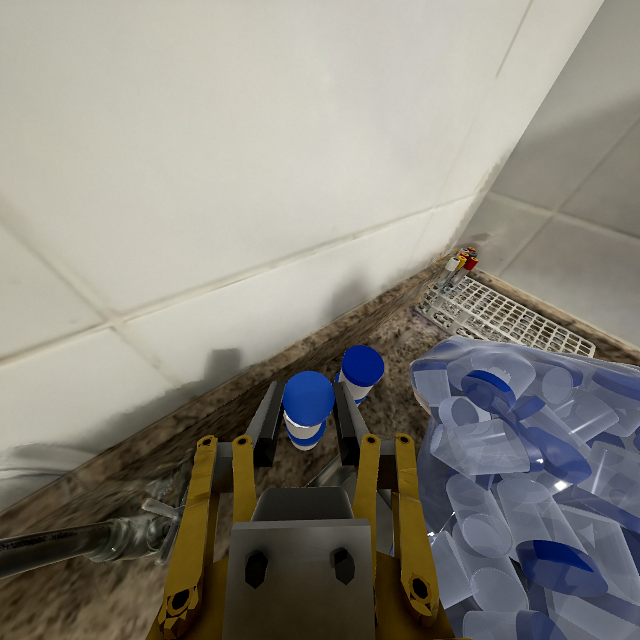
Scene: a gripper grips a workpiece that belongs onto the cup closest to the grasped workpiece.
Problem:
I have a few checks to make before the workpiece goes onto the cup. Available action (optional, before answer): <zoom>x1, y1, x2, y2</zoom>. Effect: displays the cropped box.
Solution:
<zoom>250, 360, 350, 460</zoom>
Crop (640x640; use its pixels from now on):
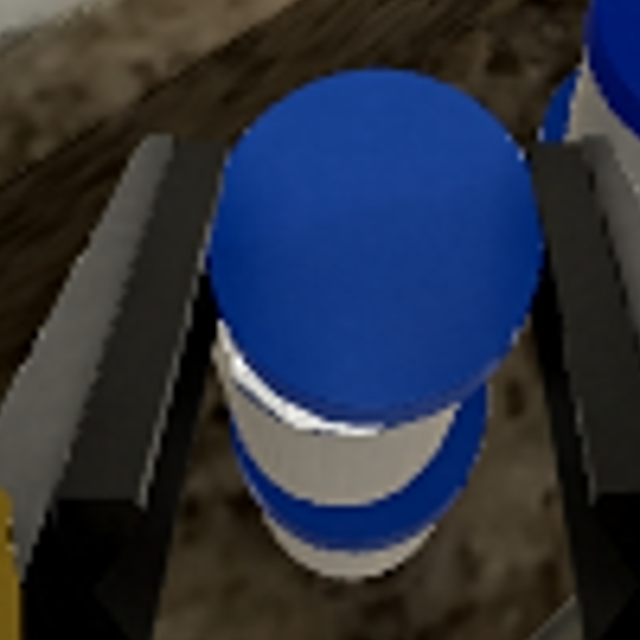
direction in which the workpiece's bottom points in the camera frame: [-0.05, 0.61, 0.79]
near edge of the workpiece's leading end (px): (364, 427)
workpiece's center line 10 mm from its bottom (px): (376, 225)
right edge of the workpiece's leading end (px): (537, 256)
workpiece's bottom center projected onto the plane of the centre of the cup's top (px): (373, 272)
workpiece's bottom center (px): (375, 248)
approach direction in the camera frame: [-0.07, 0.65, 0.75]
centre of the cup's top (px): (349, 275)
